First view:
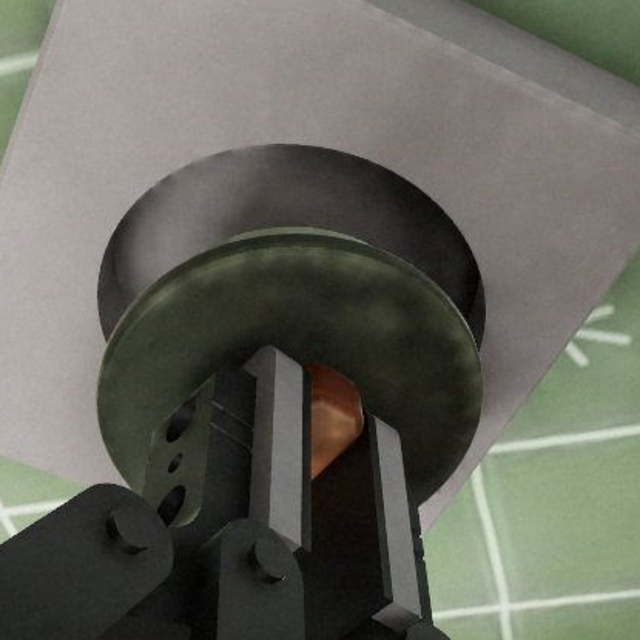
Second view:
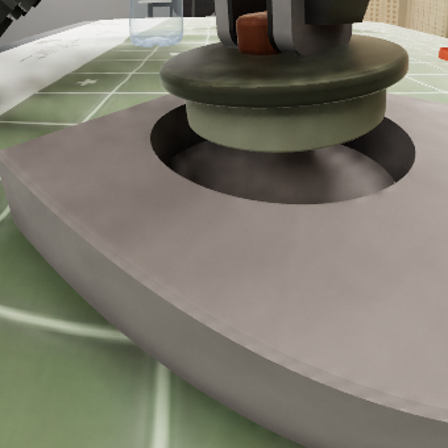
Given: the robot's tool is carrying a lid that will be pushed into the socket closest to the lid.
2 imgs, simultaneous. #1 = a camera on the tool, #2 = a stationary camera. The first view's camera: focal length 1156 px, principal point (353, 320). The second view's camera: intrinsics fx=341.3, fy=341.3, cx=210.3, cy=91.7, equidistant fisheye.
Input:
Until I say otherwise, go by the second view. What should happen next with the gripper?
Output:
Tilt the lid's tail end 6 degrees right, pivoting on its leading end. Move the lid 5.3 mm towards the camera. Then slide it straight in.
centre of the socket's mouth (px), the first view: (291, 318)
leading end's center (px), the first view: (289, 358)
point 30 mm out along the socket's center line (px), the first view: (276, 443)
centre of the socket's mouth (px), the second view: (284, 128)
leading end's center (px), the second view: (286, 107)
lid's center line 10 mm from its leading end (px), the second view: (284, 68)
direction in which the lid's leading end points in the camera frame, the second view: [0.12, 0.95, 0.28]
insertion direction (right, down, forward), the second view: [0.00, 0.96, 0.28]
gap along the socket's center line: 3.6 mm
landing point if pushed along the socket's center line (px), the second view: (285, 120)
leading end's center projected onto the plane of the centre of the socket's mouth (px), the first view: (290, 344)
